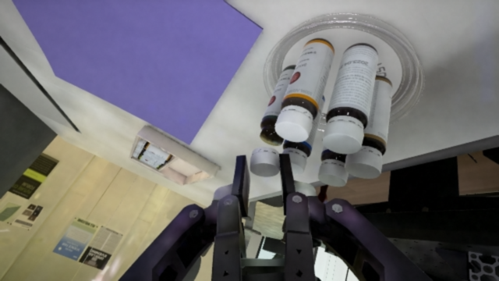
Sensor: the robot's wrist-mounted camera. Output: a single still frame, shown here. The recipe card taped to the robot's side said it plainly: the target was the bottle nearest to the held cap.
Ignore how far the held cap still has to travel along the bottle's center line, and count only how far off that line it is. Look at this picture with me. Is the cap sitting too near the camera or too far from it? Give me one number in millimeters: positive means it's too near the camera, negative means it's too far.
-3.2 mm
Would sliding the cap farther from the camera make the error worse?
Yes
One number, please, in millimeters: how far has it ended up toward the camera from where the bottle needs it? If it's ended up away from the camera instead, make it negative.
-3.2 mm
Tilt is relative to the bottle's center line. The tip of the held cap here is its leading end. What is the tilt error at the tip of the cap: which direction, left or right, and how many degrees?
Left, 14°
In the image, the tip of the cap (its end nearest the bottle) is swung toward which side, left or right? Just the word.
left
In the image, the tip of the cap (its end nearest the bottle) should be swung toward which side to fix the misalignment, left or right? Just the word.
right
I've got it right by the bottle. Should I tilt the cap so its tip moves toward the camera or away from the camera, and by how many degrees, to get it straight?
Tip toward the camera, 8°
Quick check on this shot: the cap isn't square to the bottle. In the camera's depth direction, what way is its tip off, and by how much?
Away from the camera, 8°
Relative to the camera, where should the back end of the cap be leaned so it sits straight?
Away from the camera
